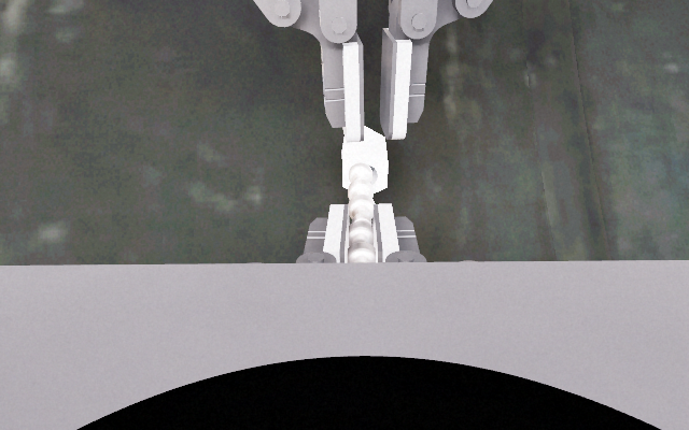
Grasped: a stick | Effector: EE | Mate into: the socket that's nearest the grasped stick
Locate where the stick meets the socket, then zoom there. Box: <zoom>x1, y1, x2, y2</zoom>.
<zoom>290, 130, 400, 240</zoom>
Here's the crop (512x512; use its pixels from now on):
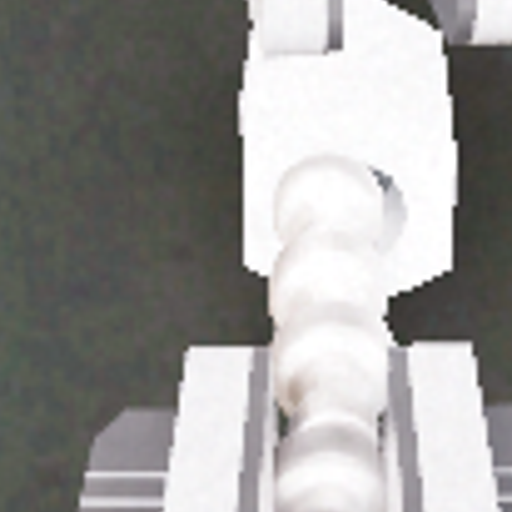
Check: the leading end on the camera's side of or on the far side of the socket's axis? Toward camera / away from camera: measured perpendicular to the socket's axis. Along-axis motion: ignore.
camera's side
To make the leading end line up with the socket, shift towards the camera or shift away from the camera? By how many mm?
away, 2.7 mm
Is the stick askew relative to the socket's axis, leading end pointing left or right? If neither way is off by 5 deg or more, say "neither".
neither
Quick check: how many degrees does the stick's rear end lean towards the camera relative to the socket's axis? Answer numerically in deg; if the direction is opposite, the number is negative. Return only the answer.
-0.5
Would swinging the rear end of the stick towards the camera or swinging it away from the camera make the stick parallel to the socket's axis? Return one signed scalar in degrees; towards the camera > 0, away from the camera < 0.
0.5
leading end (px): [327, 200]
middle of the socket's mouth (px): [348, 214]
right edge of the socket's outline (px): [407, 213]
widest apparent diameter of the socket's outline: 118 px
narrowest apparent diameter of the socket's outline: 106 px
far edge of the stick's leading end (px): [328, 250]
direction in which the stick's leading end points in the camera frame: [0.02, -0.52, 0.85]
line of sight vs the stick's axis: 26.7 deg
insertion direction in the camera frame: [0.02, -0.52, 0.86]
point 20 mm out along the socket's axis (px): [350, 311]
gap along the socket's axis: 2.2 mm
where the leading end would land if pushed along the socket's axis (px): [327, 190]
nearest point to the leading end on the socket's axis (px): [348, 224]
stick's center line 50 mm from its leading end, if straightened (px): [329, 478]
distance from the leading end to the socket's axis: 3.4 mm
